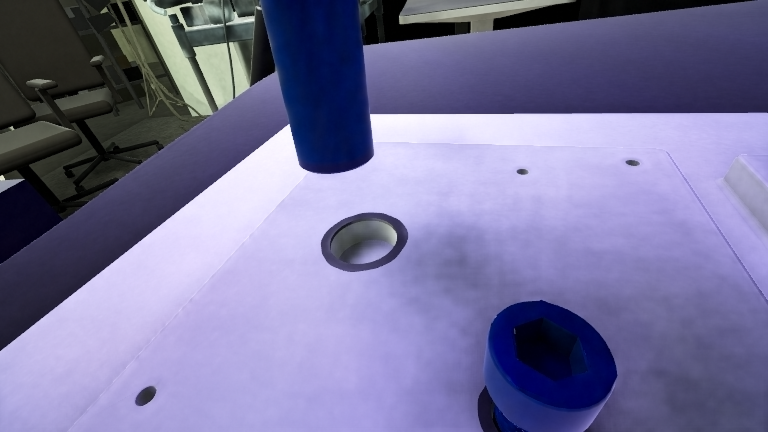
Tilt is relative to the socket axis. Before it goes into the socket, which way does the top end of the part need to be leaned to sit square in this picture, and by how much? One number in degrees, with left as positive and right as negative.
3°
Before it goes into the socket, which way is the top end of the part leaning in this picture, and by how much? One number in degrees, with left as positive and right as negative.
-3°
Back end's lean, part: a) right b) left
a
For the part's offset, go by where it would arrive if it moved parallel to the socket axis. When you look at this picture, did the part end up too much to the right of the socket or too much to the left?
left
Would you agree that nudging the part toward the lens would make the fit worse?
No
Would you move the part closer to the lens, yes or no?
Yes
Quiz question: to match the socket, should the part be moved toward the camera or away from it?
Toward it
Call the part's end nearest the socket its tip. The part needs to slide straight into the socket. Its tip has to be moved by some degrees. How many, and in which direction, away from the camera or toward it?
5 degrees, away from the camera.
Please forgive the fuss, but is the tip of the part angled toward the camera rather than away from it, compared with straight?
Yes
